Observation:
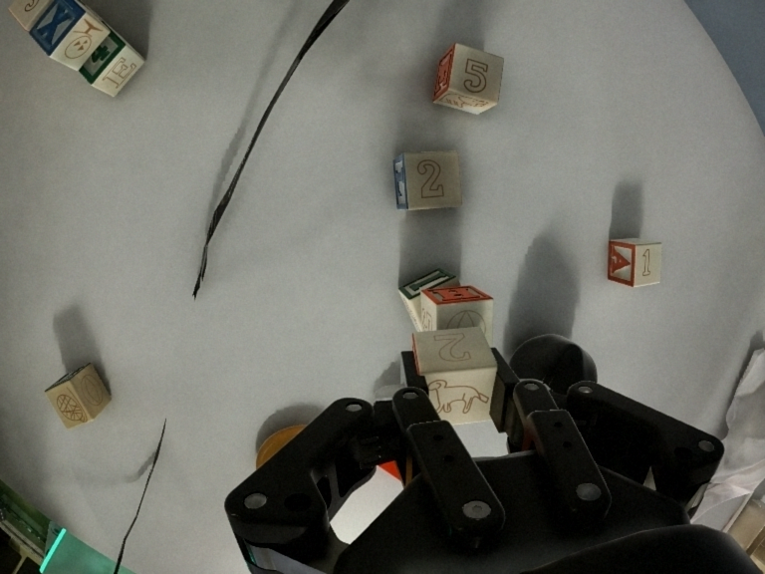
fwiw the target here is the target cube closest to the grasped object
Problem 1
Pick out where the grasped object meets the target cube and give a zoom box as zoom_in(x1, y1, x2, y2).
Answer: zoom_in(320, 230, 540, 450)
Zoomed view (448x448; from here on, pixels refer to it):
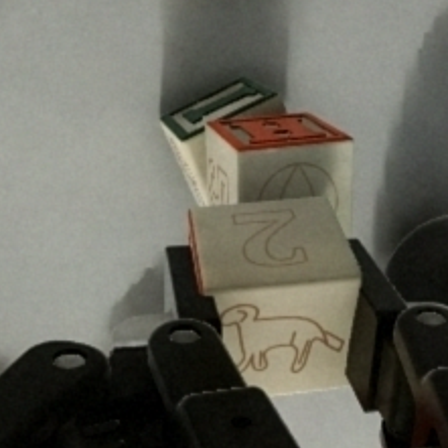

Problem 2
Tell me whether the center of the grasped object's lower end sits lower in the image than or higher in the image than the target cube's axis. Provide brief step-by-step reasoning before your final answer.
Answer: Leading end at [257, 256], target cube at [298, 206]
Gap along the axis ≈ 8.9 mm
Pushed straight on, it lands at [245, 242]
Its miss has a component of 32.3 px down in the image
Scale that way ≈ 4.01 px/mm
Offset = 32.3 / 4.01 = 8.1 mm
Answer: Lower

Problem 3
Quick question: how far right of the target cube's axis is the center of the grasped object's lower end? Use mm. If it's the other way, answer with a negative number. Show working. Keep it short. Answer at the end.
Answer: Leading end at [257, 256], target cube at [298, 206]
Gap along the axis ≈ 8.9 mm
Pushed straight on, it lands at [245, 242]
Its miss has a component of 50.6 px left
Scale that way ≈ 4.02 px/mm
Offset = 50.6 / 4.02 = 12.6 mm
Answer: -12.6

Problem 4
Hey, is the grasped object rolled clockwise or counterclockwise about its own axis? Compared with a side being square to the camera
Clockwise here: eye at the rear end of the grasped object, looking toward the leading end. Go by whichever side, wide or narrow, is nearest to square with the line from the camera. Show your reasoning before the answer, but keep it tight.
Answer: Across its leading end, its midline runs from [188, 262] to [324, 249]
Square to the camera, that would run from [191, 275] to [323, 236]
So it's rolled about 14° clockwise
Answer: Clockwise

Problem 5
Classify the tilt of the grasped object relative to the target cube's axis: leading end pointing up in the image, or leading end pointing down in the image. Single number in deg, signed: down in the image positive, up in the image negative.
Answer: -12

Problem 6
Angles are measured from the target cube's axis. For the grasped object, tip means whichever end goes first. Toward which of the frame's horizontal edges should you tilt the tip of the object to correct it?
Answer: Toward the bottom edge

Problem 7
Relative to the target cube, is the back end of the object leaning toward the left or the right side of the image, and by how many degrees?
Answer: Toward the left side, 8 degrees

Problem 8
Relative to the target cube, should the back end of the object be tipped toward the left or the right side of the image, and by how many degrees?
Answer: Toward the right side, 8 degrees

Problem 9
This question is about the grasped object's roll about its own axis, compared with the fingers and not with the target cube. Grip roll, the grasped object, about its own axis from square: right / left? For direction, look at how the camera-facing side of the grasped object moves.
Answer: Left

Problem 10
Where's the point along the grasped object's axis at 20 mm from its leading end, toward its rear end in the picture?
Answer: [273, 310]

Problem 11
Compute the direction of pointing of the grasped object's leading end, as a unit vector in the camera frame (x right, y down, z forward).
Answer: [-0.02, -0.40, 0.91]

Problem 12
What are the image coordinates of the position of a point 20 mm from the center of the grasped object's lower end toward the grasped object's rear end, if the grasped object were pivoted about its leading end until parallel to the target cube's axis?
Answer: [287, 292]

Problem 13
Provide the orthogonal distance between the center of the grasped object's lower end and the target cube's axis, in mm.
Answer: 14.9
